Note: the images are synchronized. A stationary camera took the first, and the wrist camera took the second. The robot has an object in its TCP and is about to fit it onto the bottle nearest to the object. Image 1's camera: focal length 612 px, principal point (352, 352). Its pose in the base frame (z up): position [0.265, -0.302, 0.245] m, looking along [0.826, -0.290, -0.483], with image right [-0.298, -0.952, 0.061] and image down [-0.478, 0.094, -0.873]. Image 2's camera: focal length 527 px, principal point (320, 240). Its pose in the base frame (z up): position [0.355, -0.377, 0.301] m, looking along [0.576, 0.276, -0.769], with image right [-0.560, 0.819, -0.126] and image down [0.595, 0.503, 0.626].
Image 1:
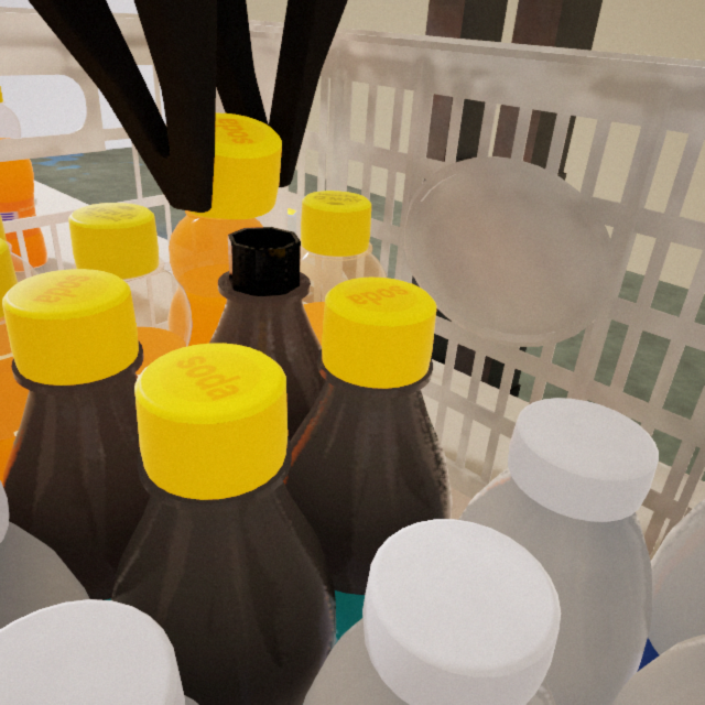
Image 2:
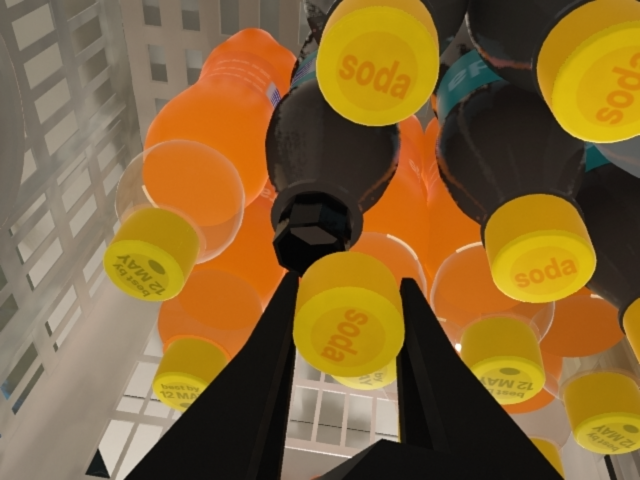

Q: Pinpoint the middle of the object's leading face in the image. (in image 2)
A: (348, 295)
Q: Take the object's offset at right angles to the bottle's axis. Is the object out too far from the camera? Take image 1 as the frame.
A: No
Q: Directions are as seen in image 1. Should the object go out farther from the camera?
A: Yes
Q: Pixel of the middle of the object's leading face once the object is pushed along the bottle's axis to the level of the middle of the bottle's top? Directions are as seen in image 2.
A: (352, 259)
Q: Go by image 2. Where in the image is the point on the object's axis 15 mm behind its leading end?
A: (348, 327)
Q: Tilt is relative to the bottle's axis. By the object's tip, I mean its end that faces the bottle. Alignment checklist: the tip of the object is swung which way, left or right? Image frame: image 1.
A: left
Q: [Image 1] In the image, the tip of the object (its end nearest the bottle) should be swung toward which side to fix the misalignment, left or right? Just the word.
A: right
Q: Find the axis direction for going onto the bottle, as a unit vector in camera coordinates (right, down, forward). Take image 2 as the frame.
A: [0.13, -0.63, 0.77]
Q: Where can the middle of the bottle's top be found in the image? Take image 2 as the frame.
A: (310, 252)
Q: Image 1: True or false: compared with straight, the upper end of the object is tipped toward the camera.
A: True
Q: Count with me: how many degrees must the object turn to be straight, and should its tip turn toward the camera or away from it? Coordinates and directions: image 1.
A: 12.3 degrees, toward the camera.
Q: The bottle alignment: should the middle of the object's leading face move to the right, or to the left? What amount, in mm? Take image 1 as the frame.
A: right, 10.4 mm
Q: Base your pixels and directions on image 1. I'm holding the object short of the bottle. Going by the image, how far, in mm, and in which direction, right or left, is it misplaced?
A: 10.4 mm, left
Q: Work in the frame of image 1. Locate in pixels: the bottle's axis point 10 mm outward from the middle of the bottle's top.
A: (263, 206)
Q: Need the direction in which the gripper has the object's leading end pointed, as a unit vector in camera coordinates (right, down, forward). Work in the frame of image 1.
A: [-0.18, 0.75, 0.64]
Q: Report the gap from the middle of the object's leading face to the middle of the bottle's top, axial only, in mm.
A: 15.2 mm
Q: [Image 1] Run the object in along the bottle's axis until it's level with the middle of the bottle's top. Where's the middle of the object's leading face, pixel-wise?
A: (229, 245)
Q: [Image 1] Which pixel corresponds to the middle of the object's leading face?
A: (227, 195)
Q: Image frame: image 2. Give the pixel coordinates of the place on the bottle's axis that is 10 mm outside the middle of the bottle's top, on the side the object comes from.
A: (305, 274)
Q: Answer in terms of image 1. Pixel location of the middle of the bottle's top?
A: (263, 237)
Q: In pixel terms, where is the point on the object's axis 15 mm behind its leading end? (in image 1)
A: (230, 145)
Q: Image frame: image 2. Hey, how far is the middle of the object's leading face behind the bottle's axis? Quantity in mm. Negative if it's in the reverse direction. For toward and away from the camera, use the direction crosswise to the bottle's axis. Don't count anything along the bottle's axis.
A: +0.1
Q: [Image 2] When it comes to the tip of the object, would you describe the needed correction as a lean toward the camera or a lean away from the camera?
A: Toward
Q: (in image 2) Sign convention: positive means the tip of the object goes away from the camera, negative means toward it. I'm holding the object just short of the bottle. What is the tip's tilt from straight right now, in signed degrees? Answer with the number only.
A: 12.9
